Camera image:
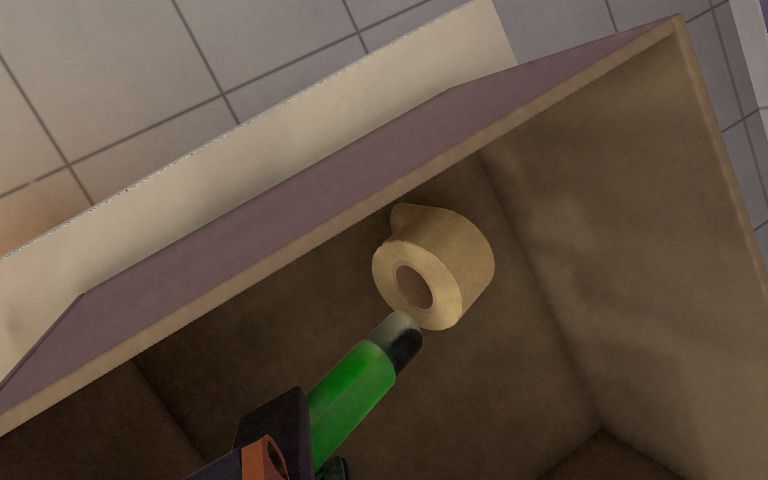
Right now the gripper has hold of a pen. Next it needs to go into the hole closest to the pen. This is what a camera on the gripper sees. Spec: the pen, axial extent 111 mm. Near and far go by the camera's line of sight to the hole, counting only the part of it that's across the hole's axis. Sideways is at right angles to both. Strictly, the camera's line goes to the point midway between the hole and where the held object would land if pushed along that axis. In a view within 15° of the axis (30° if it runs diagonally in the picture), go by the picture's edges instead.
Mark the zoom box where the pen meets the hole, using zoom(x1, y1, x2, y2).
zoom(270, 210, 520, 460)
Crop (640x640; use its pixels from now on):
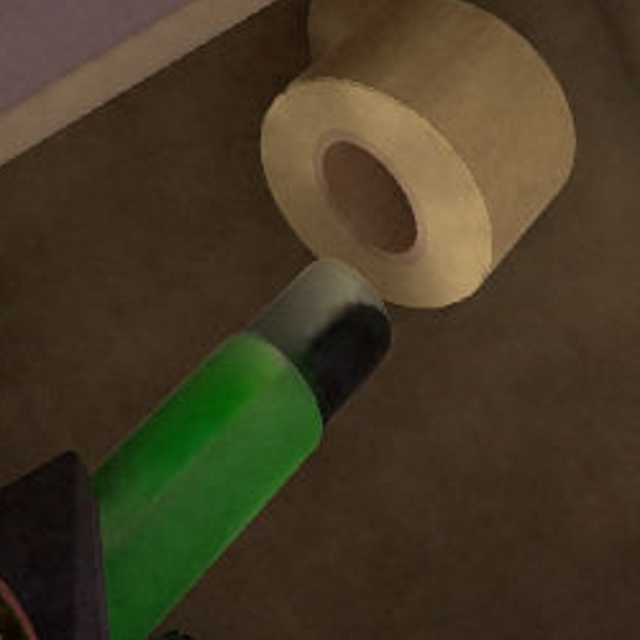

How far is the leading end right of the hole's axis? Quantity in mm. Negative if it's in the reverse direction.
9.7

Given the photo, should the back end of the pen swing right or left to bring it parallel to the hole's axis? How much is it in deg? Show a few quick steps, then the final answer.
Leading end at [357, 303]
50 mm back along its center line: [137, 533]
If it were straight, that would be at [143, 537]
The difference has a component of 6.5 px left
At about 7.77 px/mm, that's 6.5 / 7.77 = 0.8 mm
Its back end leans asin(0.8 / 50) = 1° that way, so its leading end points right
Answer: 1° right

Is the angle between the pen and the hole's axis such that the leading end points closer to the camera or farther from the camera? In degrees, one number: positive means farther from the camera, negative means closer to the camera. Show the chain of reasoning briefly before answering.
Leading end at [357, 303]
50 mm back along its center line: [137, 533]
If it were straight, that would be at [143, 537]
The difference has a component of 2.3 px farther from the camera
At about 3.12 px/mm, that's 2.3 / 3.12 = 0.7 mm
Its back end leans asin(0.7 / 50) = 1° that way, so its leading end points closer to the camera
Answer: -1

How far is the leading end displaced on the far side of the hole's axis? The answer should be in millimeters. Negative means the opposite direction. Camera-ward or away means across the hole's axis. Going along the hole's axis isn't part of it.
3.1

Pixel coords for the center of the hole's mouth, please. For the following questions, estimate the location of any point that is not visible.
[369, 198]

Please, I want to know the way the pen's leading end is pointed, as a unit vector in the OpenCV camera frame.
[0.60, -0.50, 0.62]

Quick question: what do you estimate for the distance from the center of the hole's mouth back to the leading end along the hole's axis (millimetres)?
13.9

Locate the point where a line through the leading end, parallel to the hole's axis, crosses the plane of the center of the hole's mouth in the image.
[405, 249]

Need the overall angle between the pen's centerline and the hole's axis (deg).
1
